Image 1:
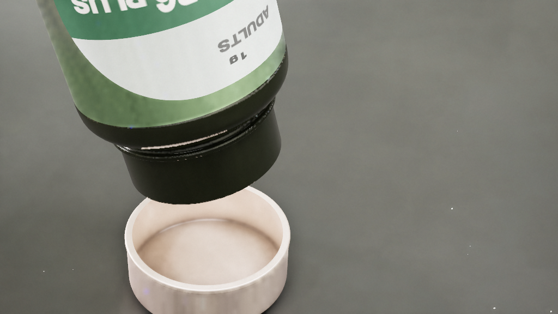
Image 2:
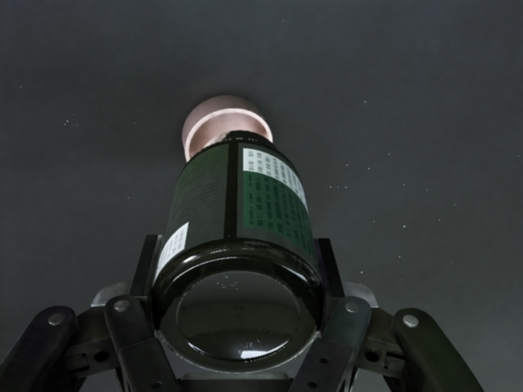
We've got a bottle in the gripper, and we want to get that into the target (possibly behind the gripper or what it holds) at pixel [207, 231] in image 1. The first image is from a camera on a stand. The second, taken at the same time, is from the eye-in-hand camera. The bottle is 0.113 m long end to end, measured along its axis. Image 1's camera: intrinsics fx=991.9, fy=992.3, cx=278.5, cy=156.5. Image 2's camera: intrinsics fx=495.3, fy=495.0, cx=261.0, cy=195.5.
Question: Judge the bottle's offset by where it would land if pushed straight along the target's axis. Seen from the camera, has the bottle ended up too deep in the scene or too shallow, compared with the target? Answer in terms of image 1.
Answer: Too deep
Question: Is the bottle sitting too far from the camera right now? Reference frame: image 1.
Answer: Yes
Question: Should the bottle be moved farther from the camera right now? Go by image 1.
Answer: No
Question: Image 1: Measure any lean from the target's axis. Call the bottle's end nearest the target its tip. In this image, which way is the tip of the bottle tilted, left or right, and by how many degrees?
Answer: Right, 13 degrees
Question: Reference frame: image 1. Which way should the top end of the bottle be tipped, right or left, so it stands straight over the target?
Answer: It should be tipped right.
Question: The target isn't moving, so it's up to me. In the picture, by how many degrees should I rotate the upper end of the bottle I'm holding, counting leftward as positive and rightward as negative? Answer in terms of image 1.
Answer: -13°
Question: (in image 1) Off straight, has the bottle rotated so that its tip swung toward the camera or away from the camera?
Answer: Toward the camera
